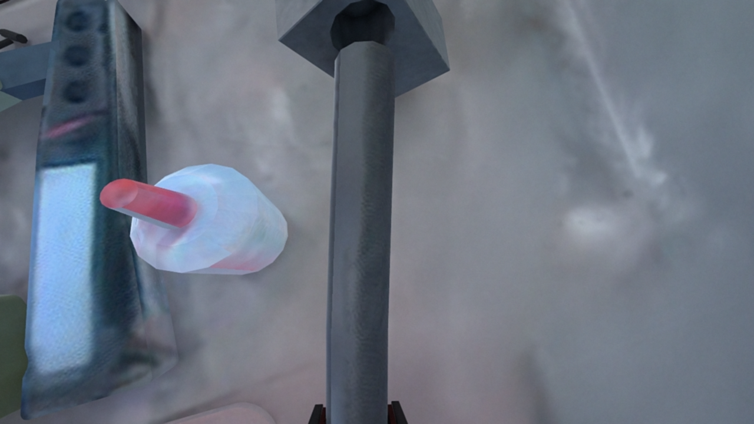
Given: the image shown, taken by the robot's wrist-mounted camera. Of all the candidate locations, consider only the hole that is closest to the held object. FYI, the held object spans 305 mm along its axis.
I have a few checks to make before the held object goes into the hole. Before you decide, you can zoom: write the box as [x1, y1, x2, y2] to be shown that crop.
[250, 0, 570, 320]
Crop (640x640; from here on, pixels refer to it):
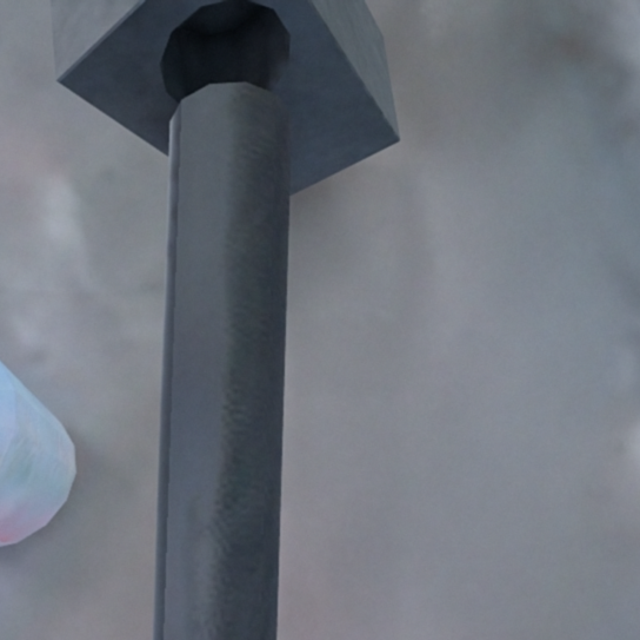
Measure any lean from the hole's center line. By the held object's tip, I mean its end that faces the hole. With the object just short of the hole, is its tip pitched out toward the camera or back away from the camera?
Out toward the camera
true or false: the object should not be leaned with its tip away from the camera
false
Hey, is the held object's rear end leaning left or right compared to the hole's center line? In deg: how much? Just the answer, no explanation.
left, 8 degrees
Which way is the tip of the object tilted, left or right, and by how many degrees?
Right, 8 degrees
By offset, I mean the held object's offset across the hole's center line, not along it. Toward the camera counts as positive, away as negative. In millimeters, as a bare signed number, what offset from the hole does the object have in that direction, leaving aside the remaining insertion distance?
-4.2
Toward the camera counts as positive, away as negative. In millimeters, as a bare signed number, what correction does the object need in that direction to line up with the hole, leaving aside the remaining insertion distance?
4.2
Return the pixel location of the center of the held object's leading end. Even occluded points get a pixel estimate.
(230, 128)
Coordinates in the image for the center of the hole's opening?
(225, 64)
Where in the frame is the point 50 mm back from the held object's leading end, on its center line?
(227, 293)
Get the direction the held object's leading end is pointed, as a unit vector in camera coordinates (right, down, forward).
[0.02, -1.00, 0.07]
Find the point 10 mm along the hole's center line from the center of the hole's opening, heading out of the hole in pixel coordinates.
(228, 95)
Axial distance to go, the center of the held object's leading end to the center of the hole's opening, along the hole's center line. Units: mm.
16.9 mm
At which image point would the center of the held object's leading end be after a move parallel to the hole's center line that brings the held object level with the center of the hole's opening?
(224, 77)
